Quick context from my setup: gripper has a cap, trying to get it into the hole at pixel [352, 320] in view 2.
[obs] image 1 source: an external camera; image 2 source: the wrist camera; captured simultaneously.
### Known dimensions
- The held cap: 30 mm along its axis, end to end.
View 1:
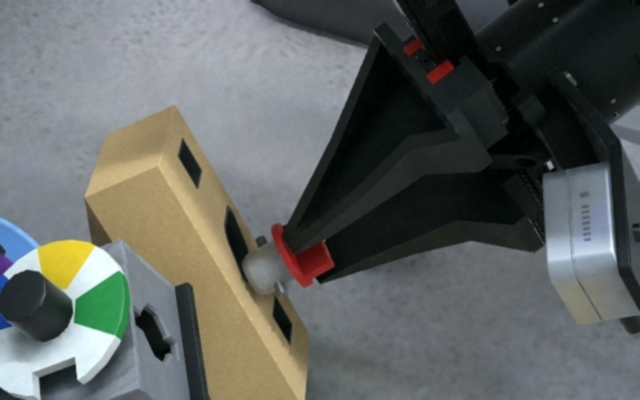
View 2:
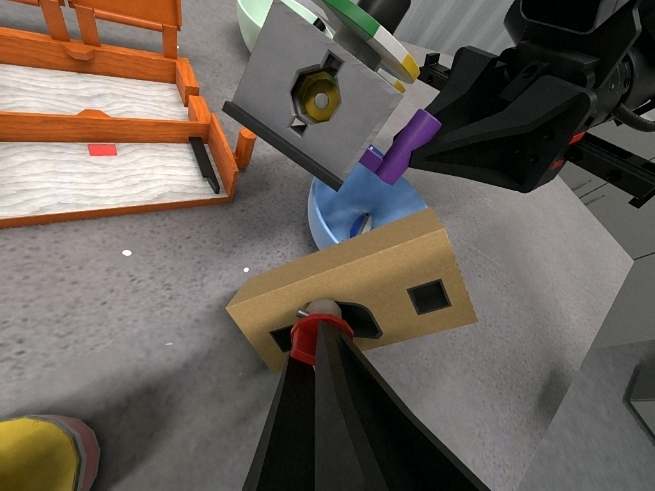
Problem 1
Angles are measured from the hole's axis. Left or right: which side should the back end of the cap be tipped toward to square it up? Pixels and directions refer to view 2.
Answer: Left
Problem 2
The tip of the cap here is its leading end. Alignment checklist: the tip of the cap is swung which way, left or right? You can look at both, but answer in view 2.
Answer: left
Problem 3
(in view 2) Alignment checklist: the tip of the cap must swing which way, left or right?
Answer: right
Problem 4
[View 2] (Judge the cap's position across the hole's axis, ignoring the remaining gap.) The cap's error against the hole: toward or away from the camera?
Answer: Toward
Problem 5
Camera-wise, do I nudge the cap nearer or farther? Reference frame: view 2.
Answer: farther
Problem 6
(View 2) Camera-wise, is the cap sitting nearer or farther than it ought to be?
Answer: nearer
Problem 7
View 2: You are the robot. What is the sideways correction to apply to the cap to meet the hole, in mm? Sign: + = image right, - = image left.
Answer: +14 mm
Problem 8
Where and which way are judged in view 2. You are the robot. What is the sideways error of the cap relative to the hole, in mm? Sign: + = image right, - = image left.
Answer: -14 mm
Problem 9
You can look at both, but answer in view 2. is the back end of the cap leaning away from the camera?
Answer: yes
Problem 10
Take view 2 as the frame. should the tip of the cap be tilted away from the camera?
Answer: yes
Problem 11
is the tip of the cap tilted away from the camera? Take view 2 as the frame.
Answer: no
